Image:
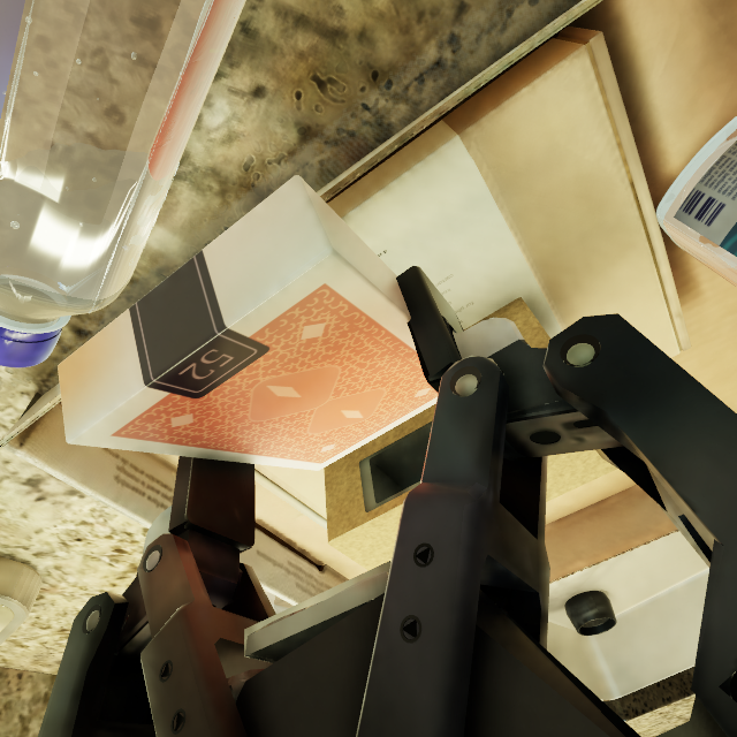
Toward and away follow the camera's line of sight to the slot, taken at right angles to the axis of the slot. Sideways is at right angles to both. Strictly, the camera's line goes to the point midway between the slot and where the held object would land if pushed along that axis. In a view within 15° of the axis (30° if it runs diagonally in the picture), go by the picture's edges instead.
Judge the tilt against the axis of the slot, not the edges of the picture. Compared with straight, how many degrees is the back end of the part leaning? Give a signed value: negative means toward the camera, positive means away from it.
-26.4°
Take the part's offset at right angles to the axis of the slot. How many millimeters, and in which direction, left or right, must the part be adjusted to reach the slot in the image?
7.6 mm, right
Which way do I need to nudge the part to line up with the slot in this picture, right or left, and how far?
Right, 7.6 mm
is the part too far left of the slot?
yes
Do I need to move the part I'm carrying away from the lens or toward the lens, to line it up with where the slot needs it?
I need to move it away from the lens.
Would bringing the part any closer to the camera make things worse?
Yes
